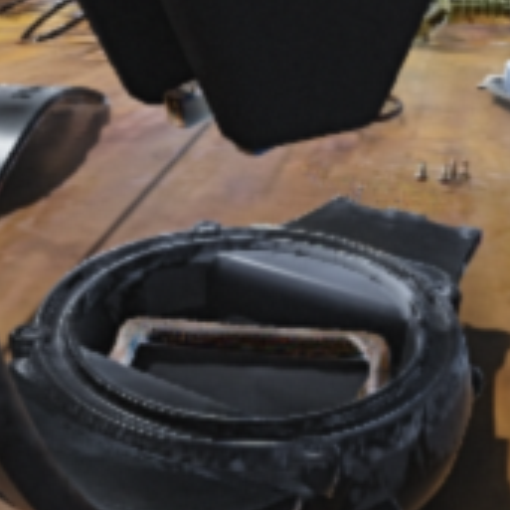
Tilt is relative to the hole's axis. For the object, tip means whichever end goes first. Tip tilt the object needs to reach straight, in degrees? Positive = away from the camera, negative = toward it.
-7.9°

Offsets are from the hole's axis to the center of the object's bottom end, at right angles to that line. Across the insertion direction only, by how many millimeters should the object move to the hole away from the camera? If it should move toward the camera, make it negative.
-1.4 mm

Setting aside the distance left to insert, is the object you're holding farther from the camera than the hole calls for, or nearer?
Farther

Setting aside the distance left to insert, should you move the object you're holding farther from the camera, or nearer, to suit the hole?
Nearer

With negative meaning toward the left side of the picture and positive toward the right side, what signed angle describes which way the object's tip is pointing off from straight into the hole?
+11.0°

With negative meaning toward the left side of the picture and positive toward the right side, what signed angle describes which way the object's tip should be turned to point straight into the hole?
-11.0°

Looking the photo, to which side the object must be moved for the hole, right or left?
Left

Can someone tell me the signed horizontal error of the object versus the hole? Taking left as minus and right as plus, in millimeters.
+1.3 mm

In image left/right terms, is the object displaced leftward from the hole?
No
